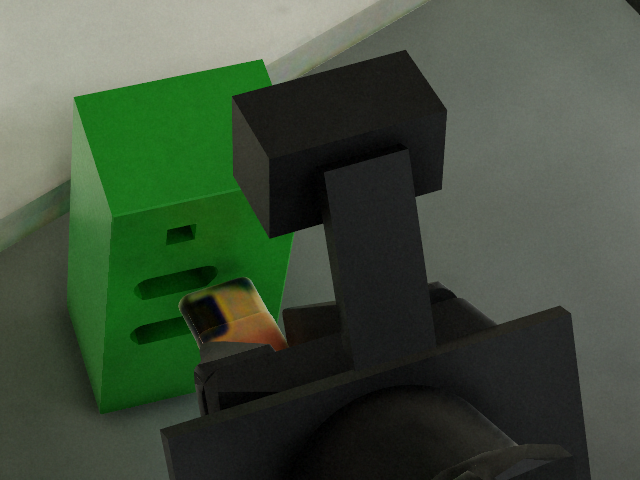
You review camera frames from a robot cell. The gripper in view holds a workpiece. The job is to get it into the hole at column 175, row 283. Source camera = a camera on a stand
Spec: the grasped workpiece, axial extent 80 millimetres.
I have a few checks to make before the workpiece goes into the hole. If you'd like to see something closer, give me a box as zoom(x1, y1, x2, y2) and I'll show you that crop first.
zoom(50, 200, 320, 470)
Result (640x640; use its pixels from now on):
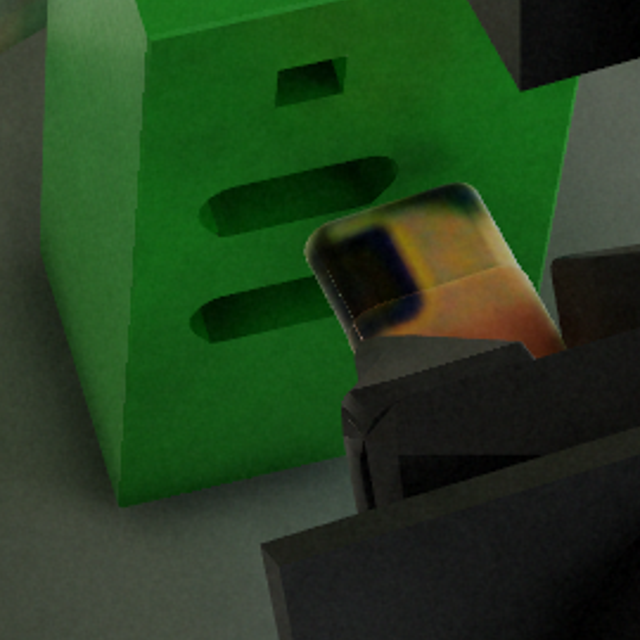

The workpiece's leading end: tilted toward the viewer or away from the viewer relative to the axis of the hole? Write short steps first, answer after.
Leading end at (388,223)
10 mm back along its center line: (421,284)
If it were straight, that would be at (413,294)
The difference has a component of 5.9 px toward the viewer
At about 3.87 px/mm, that's 5.9 / 3.87 = 1.5 mm
Its back end leans asin(1.5 / 10) = 9° that way, so its leading end points away from the viewer
=> Away

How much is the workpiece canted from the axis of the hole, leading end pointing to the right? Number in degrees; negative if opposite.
-8
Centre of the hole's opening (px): (298,196)
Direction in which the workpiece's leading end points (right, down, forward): [-0.41, -0.70, 0.59]

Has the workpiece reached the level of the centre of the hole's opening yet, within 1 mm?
No
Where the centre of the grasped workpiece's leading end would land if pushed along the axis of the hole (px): (371,172)
